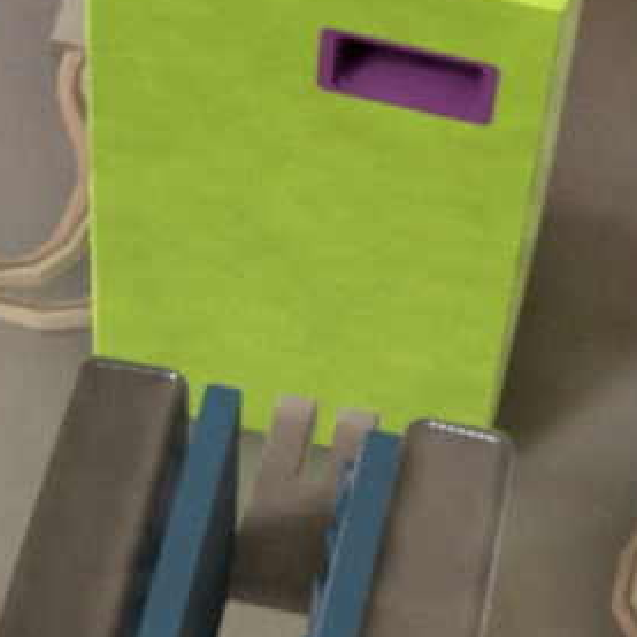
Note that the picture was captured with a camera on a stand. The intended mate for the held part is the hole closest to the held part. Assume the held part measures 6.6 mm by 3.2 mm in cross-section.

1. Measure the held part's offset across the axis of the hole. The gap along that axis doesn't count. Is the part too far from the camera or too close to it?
Too far from the camera, by 2.2 mm.
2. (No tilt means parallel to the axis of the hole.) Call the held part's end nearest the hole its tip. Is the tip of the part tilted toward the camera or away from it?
away
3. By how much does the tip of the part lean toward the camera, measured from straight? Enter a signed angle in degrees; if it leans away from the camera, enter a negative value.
-3°
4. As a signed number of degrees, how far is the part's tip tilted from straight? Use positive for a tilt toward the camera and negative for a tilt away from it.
-3°
